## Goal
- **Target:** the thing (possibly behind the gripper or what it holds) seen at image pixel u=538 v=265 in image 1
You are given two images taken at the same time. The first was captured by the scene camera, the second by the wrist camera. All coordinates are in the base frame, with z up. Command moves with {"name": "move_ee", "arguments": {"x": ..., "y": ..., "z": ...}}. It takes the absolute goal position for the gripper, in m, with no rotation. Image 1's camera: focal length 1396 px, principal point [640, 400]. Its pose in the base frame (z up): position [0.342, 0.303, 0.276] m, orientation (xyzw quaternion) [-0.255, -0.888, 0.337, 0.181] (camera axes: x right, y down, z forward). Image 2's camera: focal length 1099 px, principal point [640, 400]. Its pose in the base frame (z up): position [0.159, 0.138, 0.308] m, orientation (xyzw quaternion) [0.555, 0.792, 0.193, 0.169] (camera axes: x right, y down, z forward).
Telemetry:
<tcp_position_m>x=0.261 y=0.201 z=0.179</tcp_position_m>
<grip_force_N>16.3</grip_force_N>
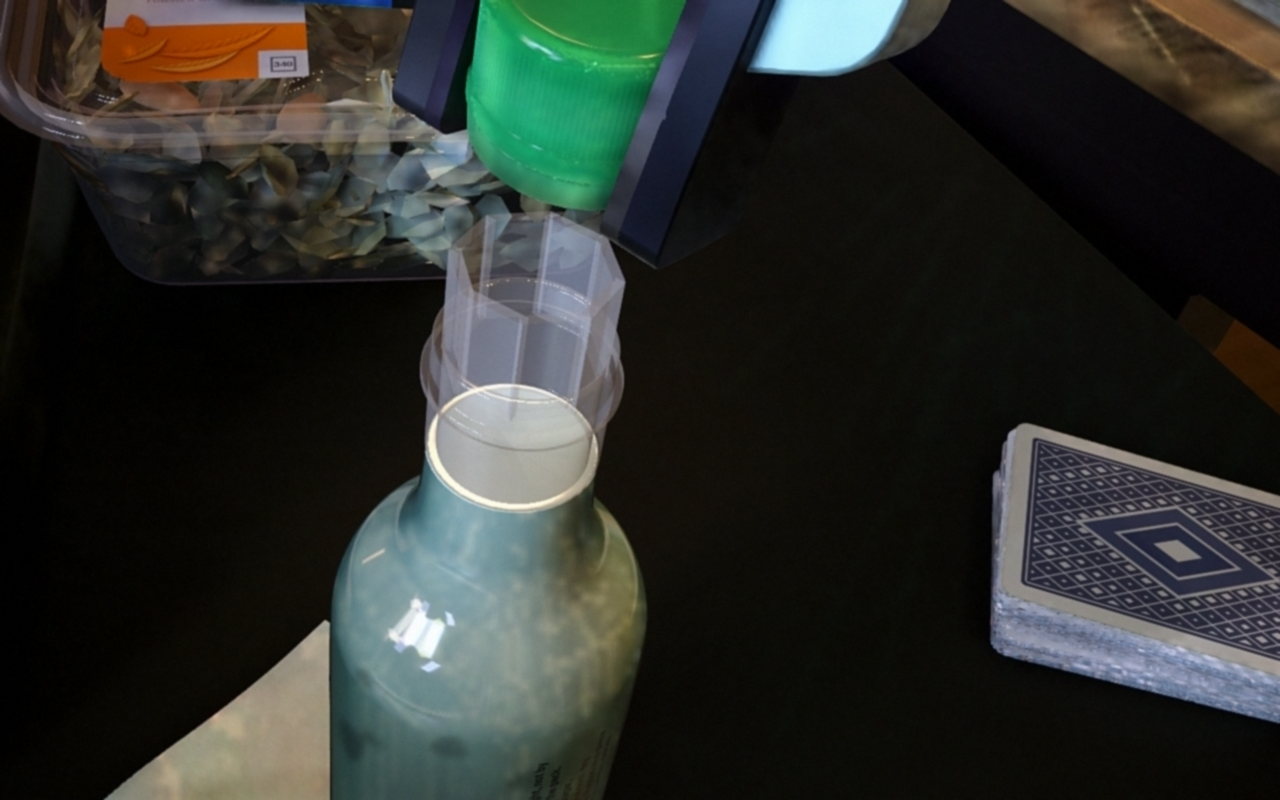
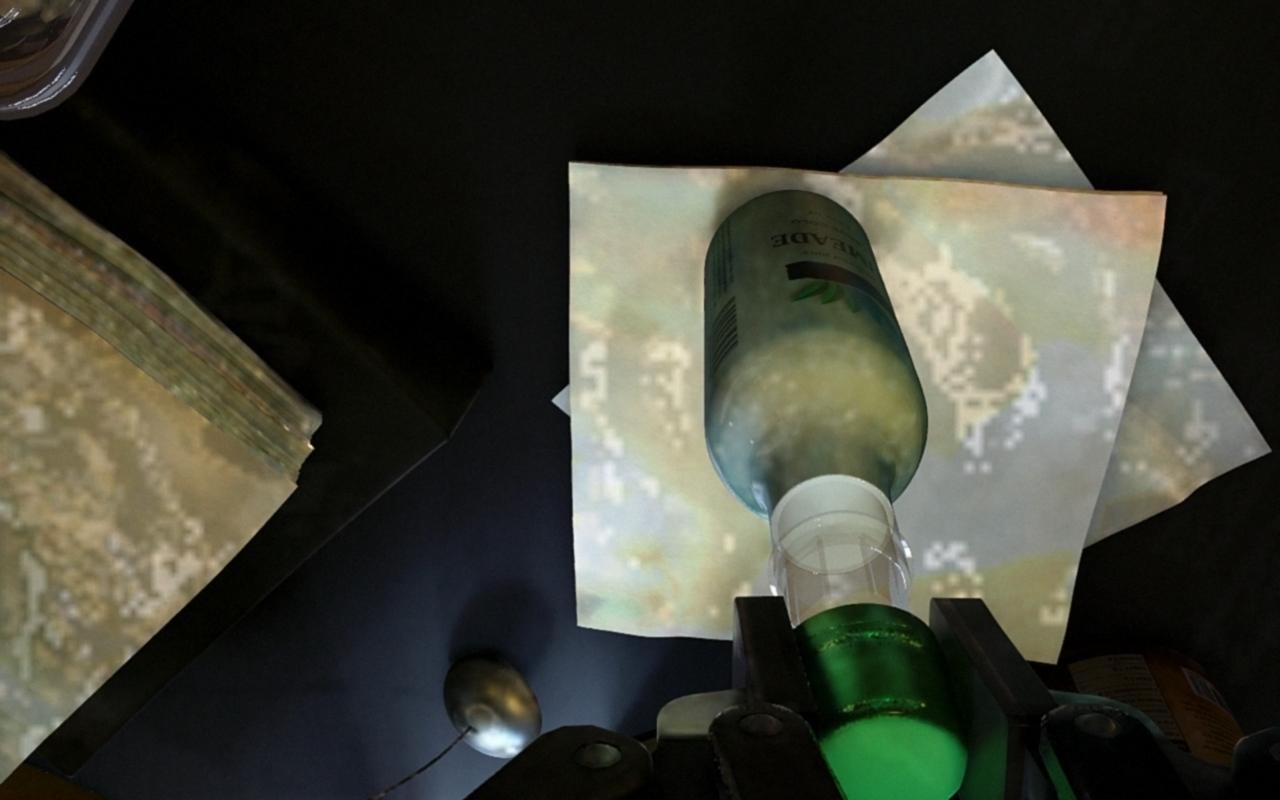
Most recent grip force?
16.3 N

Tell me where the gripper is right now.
x=0.261 y=0.201 z=0.179

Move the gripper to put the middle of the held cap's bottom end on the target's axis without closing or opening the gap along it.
{"name": "move_ee", "arguments": {"x": 0.267, "y": 0.205, "z": 0.179}}
